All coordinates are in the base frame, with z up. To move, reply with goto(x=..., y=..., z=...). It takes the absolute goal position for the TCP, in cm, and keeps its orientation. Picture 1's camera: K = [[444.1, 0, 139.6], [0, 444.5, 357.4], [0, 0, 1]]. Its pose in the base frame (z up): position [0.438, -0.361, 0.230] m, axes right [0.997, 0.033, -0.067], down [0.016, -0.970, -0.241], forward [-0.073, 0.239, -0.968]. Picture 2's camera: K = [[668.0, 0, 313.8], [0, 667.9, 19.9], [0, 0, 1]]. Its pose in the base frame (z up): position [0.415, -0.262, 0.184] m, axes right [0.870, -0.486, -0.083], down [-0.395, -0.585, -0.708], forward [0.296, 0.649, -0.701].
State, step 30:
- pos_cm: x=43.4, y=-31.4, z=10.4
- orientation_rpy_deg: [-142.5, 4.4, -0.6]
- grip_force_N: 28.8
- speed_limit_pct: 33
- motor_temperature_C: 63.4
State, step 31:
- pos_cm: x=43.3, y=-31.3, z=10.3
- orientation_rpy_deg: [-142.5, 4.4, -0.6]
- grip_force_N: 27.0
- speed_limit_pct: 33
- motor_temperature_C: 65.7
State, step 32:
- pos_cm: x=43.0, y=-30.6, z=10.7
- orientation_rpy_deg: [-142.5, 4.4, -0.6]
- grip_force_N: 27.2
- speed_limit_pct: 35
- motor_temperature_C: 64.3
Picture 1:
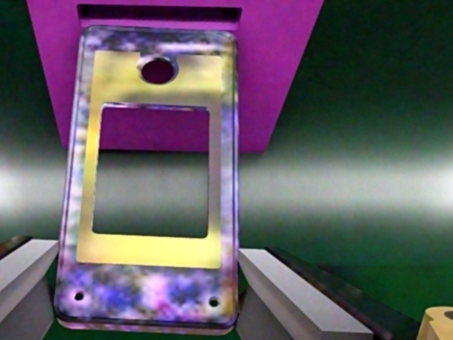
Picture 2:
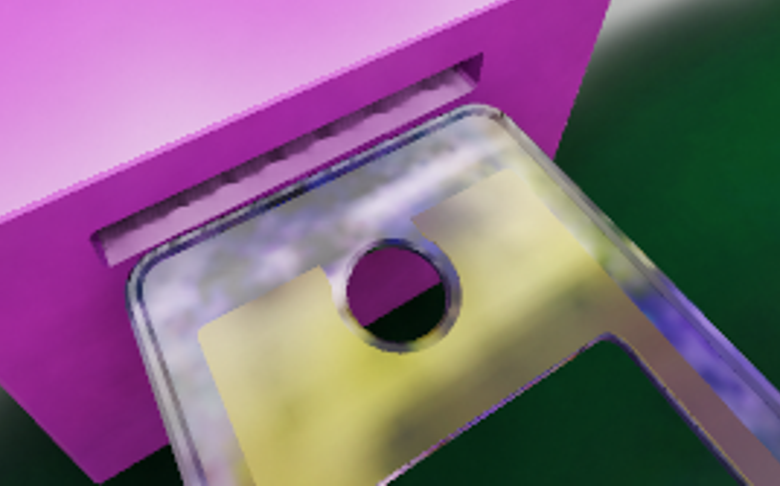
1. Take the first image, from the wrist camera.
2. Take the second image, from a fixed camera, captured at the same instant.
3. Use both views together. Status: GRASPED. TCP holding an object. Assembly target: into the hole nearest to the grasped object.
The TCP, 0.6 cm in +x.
goto(x=43.6, y=-30.6, z=10.7)

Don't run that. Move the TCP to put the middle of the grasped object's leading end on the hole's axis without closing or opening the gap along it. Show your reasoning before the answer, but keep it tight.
Now at x=43.0, y=-30.6, z=10.7
Move by x=0.0, y=0.0, z=0.5
x: 43.0 + 0.0 = 43.0
y: -30.6 + 0.0 = -30.6
z: 10.7 + 0.5 = 11.2
Answer: goto(x=43.0, y=-30.6, z=11.2)
